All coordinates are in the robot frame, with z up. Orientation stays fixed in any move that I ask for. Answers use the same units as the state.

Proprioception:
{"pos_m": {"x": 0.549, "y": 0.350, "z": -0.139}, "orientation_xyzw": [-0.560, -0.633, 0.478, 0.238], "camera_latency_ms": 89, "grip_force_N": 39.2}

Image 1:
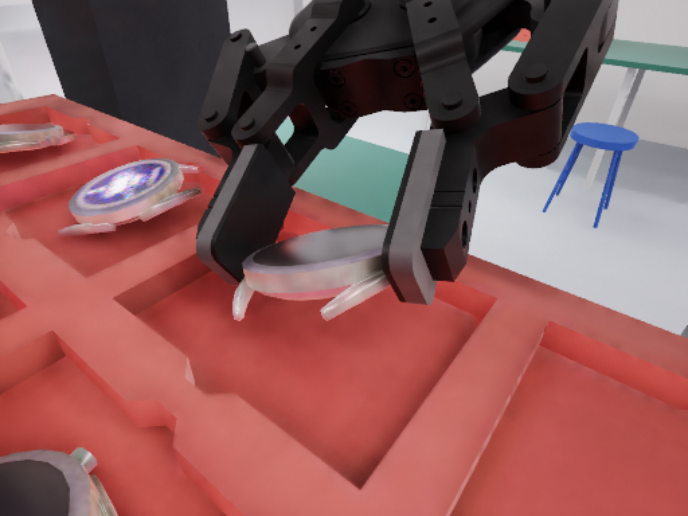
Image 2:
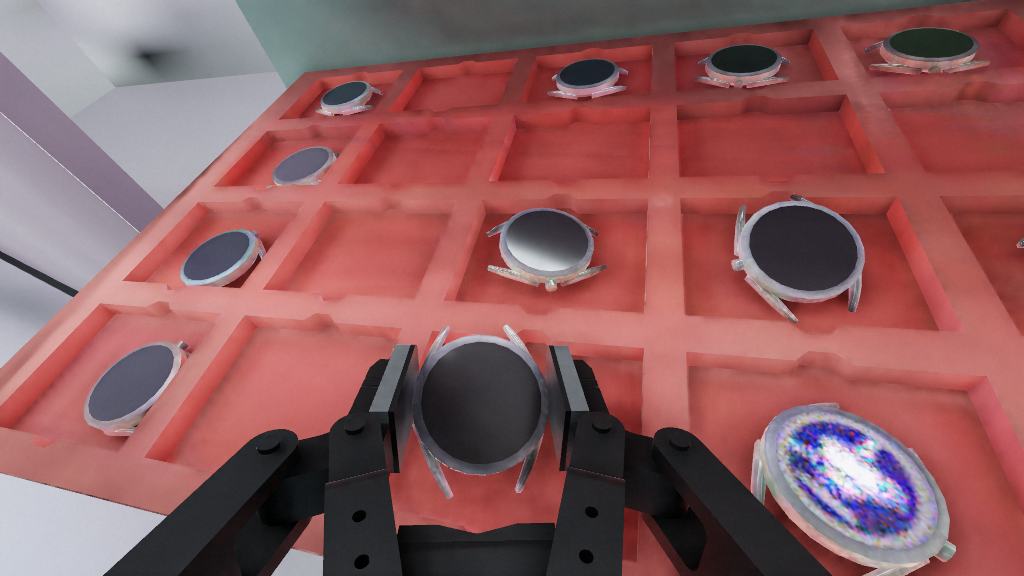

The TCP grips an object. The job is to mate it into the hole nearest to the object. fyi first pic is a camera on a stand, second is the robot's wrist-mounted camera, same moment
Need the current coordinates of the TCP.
{"x": 0.549, "y": 0.350, "z": -0.139}
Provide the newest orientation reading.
[-0.560, -0.633, 0.478, 0.238]
